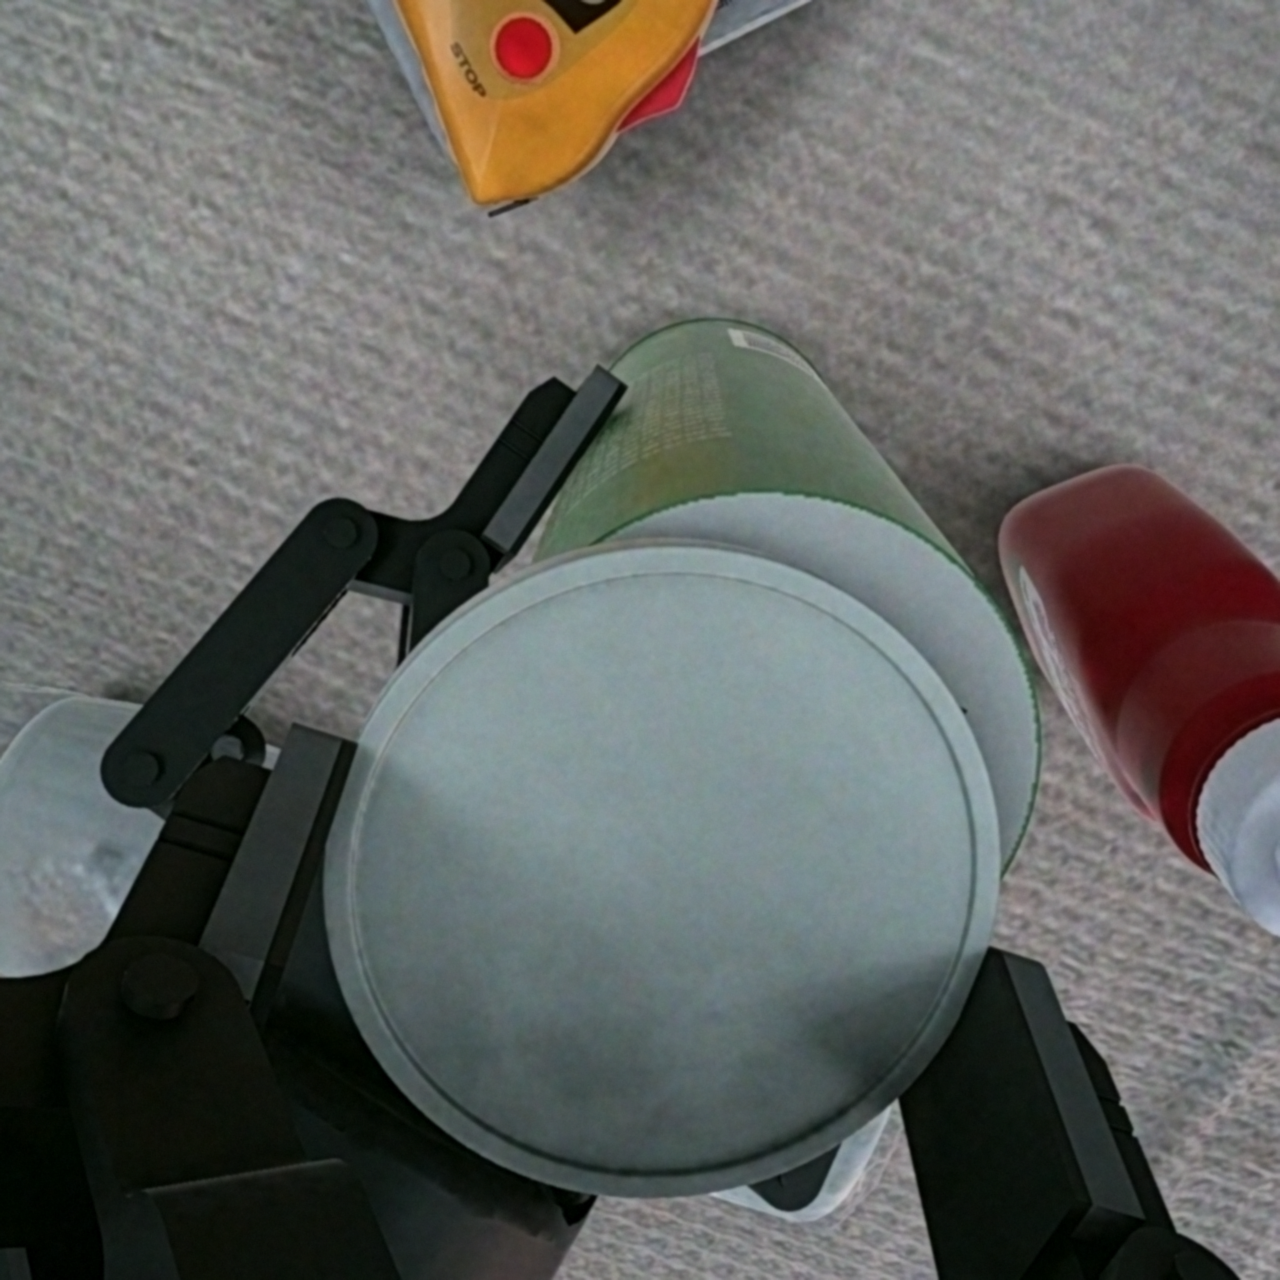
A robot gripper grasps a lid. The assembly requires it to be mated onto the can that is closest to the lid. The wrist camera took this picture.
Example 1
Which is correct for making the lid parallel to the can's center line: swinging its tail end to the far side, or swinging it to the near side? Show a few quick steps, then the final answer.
If it were straight, the lid would be seen about 27° from end-on
It's seen about 20° from end-on
Its tail end leans 27 - 20 = 7° to the near side, so its leading end points to the far side
Answer: Far side

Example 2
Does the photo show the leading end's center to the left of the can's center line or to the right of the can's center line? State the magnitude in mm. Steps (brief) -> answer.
Leading end at [660, 860], can at [757, 766]
Gap along the axis ≈ 17.2 mm
Pushed straight on, it lands at [660, 793]
Its miss has a component of 98.7 px left
Scale that way ≈ 8.53 px/mm
Offset = 98.7 / 8.53 = 11.6 mm
Answer: Left, 11.6 mm

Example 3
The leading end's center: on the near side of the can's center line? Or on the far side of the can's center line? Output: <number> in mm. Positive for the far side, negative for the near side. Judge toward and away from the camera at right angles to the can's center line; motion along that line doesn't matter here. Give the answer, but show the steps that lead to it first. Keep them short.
Leading end at [660, 860], can at [757, 766]
Gap along the axis ≈ 17.2 mm
Pushed straight on, it lands at [660, 793]
Its miss has a component of 19.3 px to the far side
Scale that way ≈ 7.82 px/mm
Offset = 19.3 / 7.82 = 2.5 mm
Answer: 2.5
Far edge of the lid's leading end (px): [691, 1157]
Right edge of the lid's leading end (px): [976, 824]
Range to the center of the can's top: 17.0 cm
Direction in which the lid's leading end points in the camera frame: [-0.10, -0.17, 0.98]
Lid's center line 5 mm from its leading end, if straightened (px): [660, 882]
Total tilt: 11 deg
